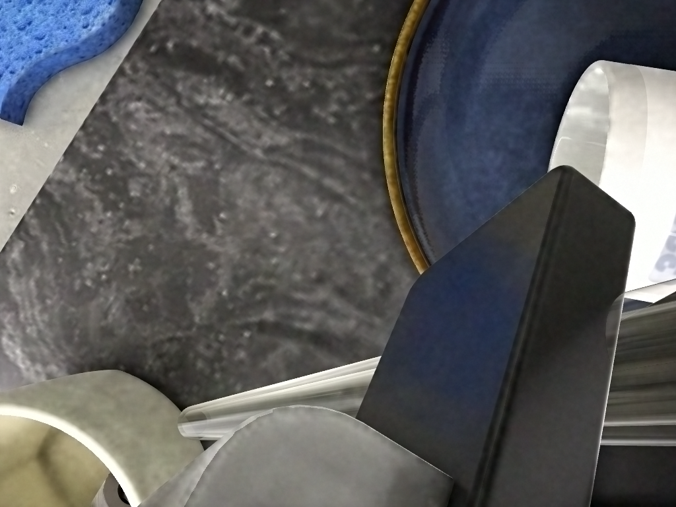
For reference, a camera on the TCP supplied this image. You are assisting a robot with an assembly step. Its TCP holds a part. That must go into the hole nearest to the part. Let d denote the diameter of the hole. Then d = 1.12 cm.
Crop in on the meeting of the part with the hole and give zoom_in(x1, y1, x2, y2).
zoom_in(60, 287, 280, 507)
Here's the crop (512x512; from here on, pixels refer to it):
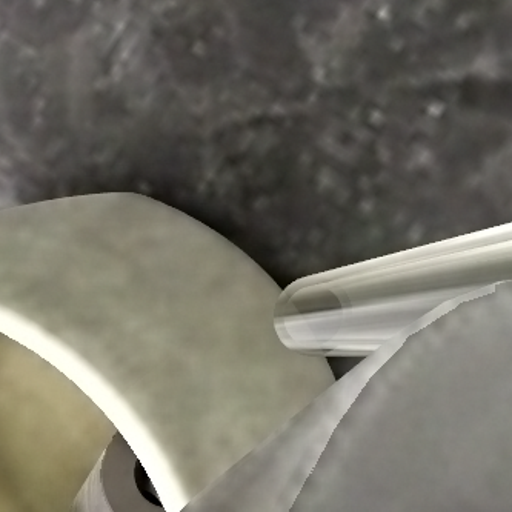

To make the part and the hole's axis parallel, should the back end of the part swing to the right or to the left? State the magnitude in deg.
Right, 3 deg

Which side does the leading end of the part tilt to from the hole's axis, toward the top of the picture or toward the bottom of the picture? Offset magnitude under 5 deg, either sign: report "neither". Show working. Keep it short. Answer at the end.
Leading end at (313, 315)
50 mm back along its center line: (388, 306)
If it were straight, that would be at (433, 161)
The difference has a component of 140.1 px toward the bottom of the picture
At about 8.87 px/mm, that's 140.1 / 8.87 = 15.8 mm
Its back end leans asin(15.8 / 50) = 18° that way, so its leading end points toward the top of the picture
Answer: Up

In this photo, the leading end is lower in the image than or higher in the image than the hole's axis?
Higher

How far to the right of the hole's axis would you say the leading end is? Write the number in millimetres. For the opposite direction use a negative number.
+4.5

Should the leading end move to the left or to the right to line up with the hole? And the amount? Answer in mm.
Left, 4.5 mm

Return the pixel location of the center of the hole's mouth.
(170, 471)

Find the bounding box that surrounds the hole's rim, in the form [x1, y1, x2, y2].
[134, 435, 206, 507]

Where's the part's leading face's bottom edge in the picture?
(306, 355)

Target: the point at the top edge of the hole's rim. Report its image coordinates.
(175, 435)

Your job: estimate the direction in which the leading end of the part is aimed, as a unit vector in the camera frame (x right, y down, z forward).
[-0.33, 0.23, 0.92]

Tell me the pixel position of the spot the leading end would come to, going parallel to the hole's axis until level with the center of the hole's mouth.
(200, 459)

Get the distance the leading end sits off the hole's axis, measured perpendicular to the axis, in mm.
5.1 mm
